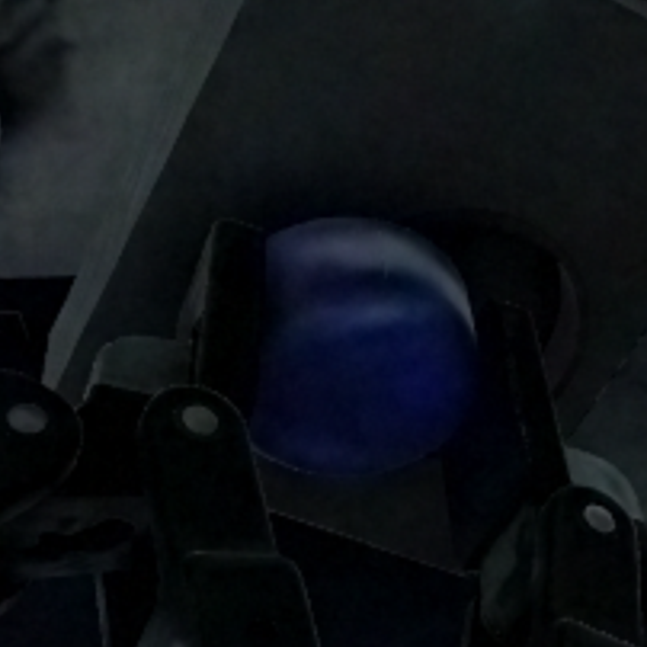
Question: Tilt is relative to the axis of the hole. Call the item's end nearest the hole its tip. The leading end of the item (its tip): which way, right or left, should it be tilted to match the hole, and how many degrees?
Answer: Left, 9°
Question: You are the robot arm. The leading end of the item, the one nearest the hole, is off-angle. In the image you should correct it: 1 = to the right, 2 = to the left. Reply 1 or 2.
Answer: 2
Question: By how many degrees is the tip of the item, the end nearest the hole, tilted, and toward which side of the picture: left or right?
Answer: 9° to the right
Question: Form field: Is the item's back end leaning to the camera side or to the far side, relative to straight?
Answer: The back end leans 9° to the far side.
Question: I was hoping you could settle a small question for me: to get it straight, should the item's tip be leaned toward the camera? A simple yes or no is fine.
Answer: No
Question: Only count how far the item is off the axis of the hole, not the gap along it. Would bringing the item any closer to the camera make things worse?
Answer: Yes
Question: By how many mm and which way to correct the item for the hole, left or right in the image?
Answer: 14.4 mm right
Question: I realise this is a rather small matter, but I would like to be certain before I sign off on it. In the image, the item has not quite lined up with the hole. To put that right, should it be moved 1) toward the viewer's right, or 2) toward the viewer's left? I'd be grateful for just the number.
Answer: 1
